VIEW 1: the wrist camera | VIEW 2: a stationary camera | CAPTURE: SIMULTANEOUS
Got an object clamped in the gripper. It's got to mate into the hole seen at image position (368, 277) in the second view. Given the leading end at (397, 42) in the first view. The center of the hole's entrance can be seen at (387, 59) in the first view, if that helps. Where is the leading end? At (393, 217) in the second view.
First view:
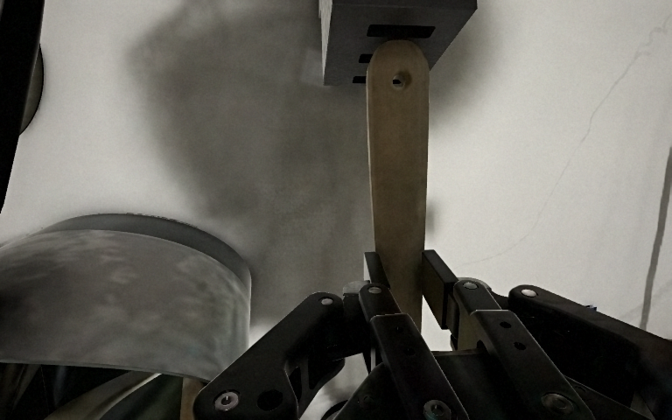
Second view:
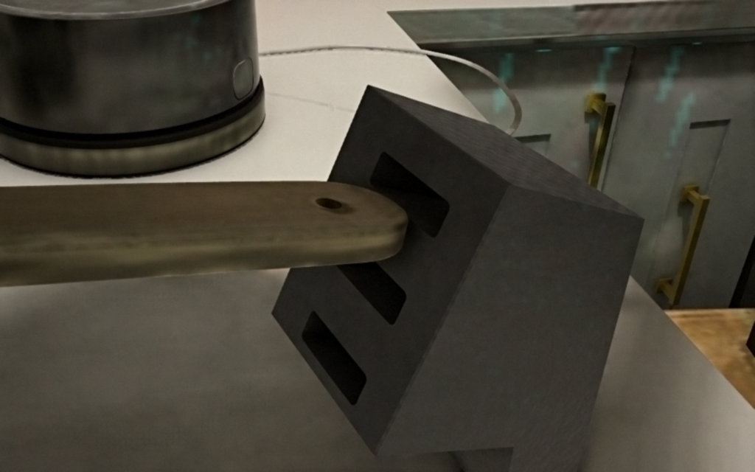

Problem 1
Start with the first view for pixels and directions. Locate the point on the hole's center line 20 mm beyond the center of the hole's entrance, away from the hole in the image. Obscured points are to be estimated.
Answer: (389, 96)

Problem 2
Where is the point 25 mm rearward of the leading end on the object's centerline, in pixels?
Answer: (397, 97)

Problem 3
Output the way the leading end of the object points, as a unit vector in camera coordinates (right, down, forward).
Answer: [-0.03, -0.99, -0.12]

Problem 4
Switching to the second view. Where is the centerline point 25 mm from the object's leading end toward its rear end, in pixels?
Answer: (299, 222)

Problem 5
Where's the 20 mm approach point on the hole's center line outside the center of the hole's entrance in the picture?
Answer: (299, 269)

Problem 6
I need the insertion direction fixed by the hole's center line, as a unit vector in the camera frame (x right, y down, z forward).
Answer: [0.77, 0.13, 0.63]

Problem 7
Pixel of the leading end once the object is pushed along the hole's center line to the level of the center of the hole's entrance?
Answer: (396, 217)

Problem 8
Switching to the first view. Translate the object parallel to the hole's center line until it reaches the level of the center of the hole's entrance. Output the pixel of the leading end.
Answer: (396, 40)

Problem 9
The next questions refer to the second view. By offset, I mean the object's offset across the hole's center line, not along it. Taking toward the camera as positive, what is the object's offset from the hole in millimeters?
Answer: 7 mm

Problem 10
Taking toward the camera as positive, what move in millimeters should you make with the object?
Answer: -7 mm

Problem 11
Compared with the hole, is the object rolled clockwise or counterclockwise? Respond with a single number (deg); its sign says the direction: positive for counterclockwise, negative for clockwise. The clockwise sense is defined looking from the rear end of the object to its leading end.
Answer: 4

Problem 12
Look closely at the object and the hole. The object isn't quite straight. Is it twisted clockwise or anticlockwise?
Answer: anticlockwise

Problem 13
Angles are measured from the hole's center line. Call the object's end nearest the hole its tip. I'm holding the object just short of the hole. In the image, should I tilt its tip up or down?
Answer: Down

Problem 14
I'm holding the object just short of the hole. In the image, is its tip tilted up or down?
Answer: Up

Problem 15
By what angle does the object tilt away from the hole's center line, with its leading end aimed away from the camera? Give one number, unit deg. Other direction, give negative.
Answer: -3

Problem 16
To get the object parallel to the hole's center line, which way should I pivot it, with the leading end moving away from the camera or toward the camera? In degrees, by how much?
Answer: away, 3 degrees
